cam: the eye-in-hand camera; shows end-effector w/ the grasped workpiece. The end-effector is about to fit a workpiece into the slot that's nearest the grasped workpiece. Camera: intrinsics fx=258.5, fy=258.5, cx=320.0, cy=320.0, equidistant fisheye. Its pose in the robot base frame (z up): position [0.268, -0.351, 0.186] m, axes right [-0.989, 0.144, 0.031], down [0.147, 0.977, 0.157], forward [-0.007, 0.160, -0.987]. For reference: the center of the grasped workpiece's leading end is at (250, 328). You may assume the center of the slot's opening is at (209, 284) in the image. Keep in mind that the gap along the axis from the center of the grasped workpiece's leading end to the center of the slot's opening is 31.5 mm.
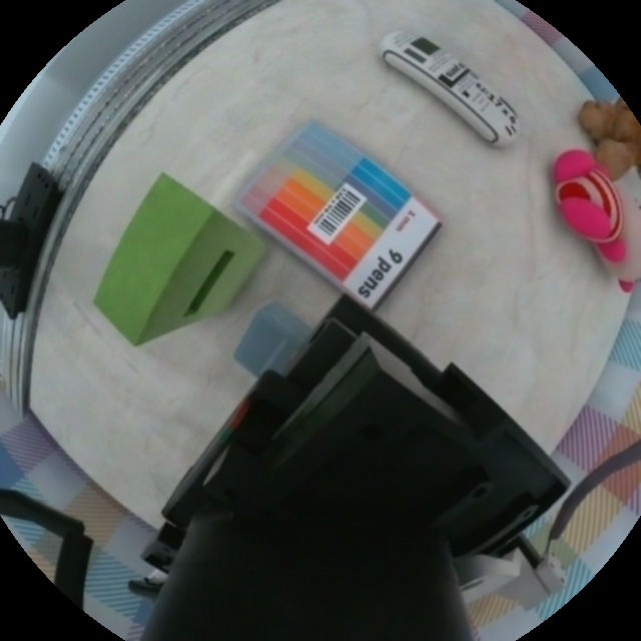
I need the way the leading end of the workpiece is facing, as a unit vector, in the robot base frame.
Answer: [0.69, -0.72, -0.11]
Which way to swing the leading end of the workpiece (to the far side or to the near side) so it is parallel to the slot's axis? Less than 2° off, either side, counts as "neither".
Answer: near side
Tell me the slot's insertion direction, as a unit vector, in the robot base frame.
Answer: [0.69, -0.72, 0.00]
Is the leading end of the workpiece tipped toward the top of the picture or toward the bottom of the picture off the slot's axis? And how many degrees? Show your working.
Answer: Leading end at (250, 328)
20 mm back along its center line: (281, 353)
If it were straight, that would be at (282, 352)
The difference has a component of 1.4 px toward the bottom of the picture
At about 1.99 px/mm, that's 1.4 / 1.99 = 0.7 mm
Its tail end leans asin(0.7 / 20) = 2° that way, so its leading end points toward the top of the picture
Answer: up, 2°
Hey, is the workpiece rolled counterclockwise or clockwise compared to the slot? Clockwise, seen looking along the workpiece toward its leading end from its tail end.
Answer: counterclockwise
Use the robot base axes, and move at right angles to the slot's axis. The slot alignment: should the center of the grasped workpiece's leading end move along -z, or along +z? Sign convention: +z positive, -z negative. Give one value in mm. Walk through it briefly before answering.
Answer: Move toward the bottom of the picture ≈ -4.7 mm, along [0.69, 0.67, 0.27]
Move to the far side ≈ 0.4 mm, along [0.20, 0.19, -0.96]
z: -4.7 × 0.27 + 0.4 × -0.96 = -1.7 mm
Answer: -1.7
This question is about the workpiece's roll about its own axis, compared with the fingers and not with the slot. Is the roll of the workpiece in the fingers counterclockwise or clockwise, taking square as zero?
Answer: counterclockwise
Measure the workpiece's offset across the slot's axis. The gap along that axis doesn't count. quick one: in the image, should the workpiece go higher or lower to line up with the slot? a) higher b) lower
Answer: a
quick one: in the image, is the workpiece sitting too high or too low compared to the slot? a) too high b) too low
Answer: b
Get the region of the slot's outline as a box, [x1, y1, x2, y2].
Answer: [182, 249, 236, 317]
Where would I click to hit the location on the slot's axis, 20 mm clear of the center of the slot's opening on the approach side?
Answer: (238, 307)
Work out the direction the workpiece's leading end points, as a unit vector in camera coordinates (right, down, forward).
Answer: [-0.79, -0.62, -0.01]
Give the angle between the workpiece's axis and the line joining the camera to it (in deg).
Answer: 80°
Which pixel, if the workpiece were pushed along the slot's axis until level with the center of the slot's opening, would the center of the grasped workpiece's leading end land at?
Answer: (203, 291)
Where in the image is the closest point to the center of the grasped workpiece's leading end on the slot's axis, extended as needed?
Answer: (256, 320)
